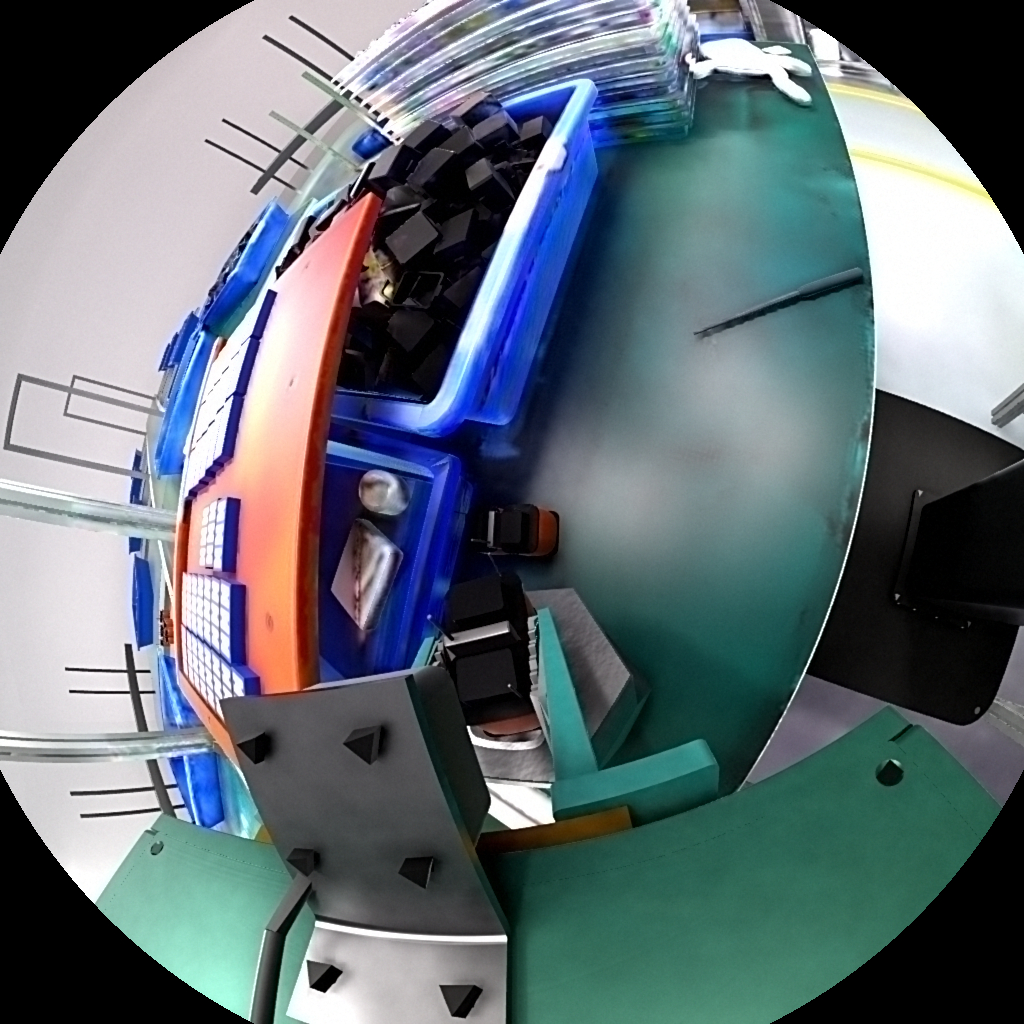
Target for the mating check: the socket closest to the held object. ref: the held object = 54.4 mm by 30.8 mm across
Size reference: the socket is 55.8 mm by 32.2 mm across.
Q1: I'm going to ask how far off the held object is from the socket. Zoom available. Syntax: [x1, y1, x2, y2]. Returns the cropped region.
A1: [380, 560, 650, 830]
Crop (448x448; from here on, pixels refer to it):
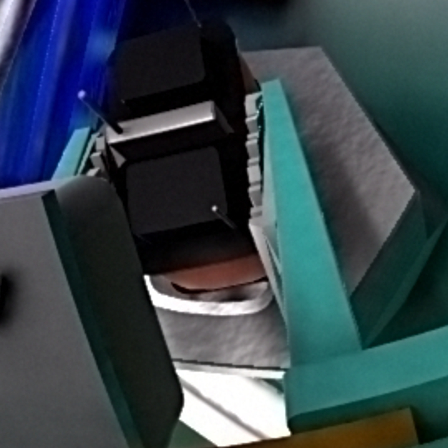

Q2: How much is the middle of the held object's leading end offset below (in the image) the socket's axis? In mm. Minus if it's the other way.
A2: 0.6

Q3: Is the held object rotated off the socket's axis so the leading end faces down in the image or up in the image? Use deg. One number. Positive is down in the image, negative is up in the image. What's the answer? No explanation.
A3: -3

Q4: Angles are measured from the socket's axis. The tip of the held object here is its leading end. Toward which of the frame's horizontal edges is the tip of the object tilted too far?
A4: Toward the top edge

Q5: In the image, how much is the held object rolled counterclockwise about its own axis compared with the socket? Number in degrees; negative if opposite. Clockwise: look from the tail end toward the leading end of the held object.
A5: 15

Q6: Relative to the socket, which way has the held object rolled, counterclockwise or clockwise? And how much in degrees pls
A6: 15 degrees counterclockwise

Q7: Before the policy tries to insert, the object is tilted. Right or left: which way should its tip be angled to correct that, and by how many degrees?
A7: Right, 3 degrees

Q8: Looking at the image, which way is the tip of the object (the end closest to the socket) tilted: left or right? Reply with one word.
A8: left
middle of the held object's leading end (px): (218, 181)
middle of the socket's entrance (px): (217, 196)
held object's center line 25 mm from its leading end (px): (186, 146)
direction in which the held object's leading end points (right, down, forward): [0.26, 0.63, 0.73]

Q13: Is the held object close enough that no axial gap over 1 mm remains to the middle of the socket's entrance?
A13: no
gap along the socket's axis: 11.5 mm
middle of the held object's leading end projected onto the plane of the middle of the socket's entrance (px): (232, 196)
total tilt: 4 degrees
